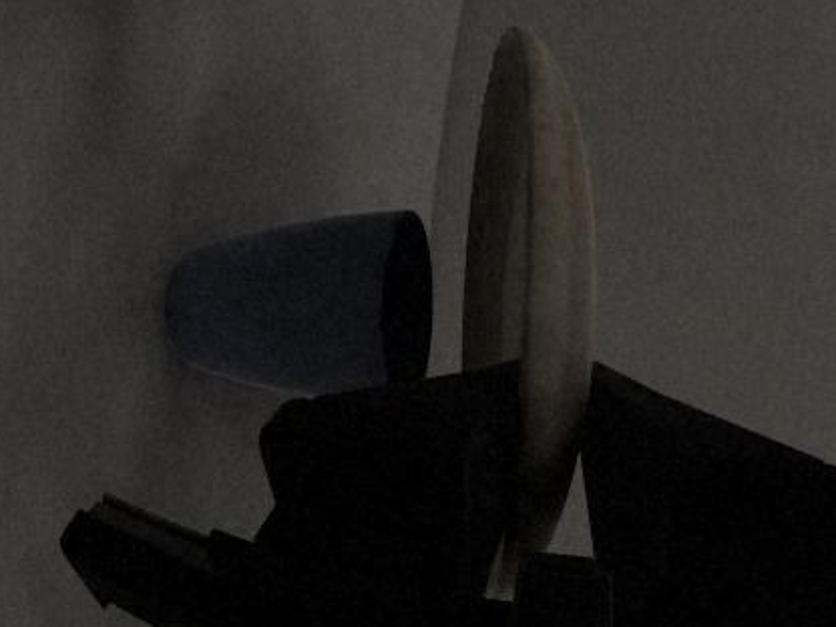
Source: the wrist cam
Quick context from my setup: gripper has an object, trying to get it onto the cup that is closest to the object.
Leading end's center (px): [476, 312]
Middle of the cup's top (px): [411, 309]
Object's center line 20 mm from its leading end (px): [531, 314]
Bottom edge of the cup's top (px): [410, 408]
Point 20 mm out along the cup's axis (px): [461, 310]
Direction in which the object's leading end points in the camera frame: [-0.98, -0.04, -0.19]
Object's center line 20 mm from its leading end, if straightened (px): [532, 313]
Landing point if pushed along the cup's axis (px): [402, 310]
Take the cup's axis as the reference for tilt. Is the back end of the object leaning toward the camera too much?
No
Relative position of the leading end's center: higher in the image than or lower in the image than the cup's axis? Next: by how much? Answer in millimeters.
Lower, 0.4 mm
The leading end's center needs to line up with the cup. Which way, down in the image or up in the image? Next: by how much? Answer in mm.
Up, 0.4 mm
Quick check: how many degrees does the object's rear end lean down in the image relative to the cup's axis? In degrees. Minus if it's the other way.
1
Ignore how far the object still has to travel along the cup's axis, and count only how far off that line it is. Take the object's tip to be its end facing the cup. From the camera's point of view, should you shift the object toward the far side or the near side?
The far side
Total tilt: 12°
